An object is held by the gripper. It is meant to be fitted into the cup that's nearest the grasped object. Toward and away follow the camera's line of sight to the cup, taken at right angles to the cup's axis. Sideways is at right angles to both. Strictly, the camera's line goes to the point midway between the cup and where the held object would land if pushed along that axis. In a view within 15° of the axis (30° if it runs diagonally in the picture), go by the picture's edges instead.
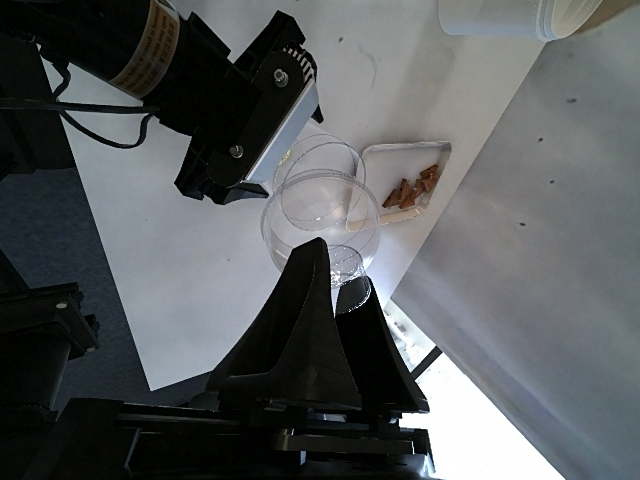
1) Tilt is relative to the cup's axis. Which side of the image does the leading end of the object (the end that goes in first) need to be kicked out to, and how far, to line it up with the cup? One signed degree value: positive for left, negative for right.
17°
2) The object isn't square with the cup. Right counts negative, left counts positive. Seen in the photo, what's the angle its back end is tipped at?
17°
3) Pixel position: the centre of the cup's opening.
(326, 191)
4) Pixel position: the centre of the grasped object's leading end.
(318, 216)
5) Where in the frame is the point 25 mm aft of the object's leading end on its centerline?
(323, 237)
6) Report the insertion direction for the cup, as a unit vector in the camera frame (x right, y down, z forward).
[-0.46, -0.59, 0.67]
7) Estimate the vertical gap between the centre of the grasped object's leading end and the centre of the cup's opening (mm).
27.2
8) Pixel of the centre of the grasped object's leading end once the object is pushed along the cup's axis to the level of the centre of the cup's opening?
(304, 199)
